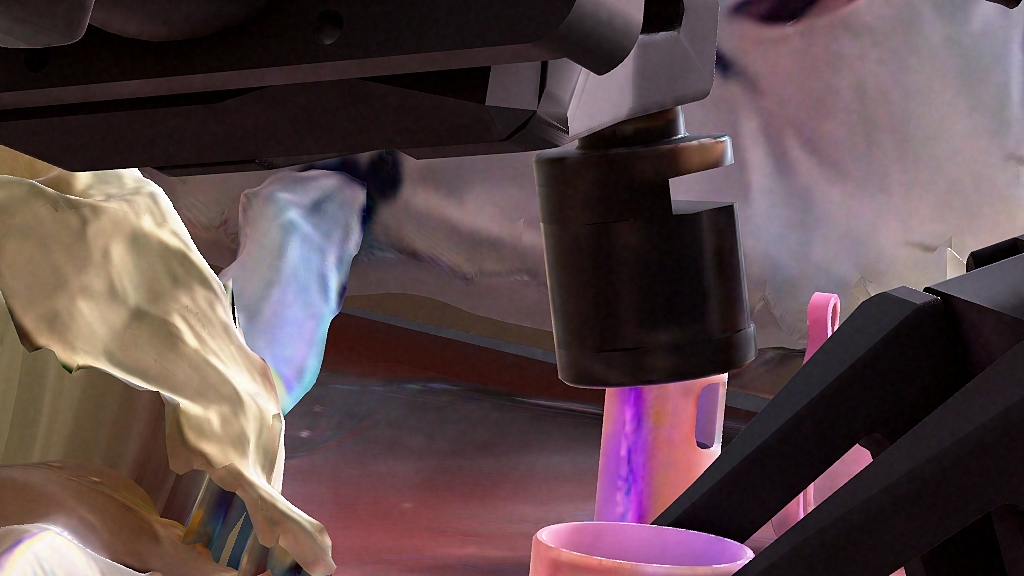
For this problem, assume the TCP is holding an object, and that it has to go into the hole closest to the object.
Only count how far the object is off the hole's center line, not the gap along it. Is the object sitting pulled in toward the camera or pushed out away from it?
Pulled in toward the camera, 2.1 mm.
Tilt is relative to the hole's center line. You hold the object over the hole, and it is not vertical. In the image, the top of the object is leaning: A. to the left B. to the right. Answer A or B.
A
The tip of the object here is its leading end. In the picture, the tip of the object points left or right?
right
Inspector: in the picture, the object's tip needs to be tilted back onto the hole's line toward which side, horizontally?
Left
